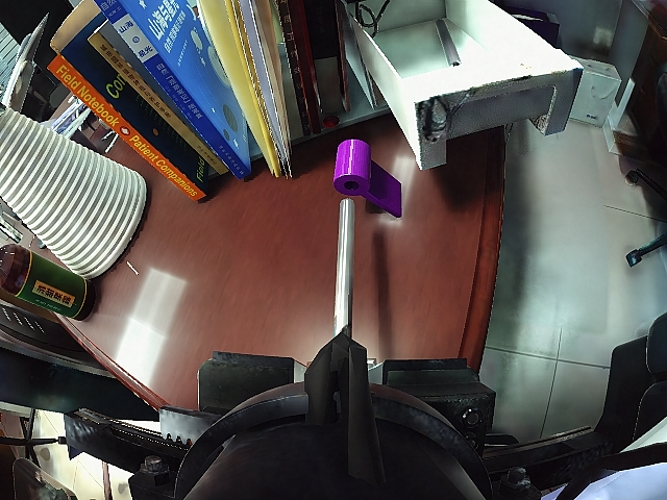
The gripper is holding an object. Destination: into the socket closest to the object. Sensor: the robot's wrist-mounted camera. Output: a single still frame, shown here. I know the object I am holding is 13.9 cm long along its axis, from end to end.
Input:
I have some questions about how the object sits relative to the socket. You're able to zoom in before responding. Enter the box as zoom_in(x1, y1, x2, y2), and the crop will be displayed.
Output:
zoom_in(300, 170, 410, 280)
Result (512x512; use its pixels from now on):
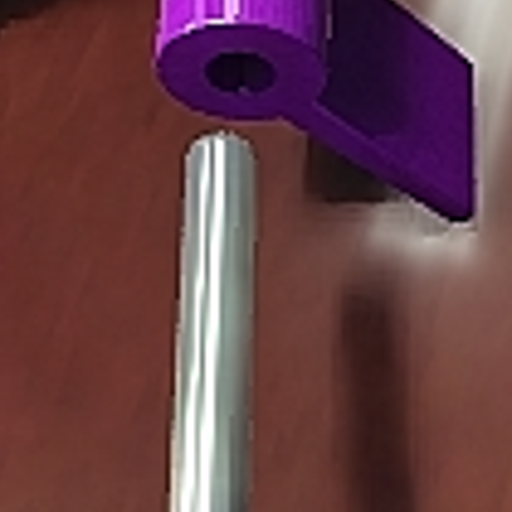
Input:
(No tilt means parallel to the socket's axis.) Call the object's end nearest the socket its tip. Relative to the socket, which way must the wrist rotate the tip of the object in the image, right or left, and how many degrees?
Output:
Right, 3 degrees
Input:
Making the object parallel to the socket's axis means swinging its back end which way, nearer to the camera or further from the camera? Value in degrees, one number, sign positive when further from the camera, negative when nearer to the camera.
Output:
8
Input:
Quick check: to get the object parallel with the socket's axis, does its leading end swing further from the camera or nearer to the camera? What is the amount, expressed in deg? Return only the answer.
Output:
Nearer, 8°
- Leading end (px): [221, 146]
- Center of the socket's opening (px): [240, 73]
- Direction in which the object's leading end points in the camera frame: [0.05, -0.85, 0.53]
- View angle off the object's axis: 49°
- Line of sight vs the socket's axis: 54°
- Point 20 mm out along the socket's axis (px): [231, 184]
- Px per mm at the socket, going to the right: 6.6
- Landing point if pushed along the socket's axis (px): [228, 72]
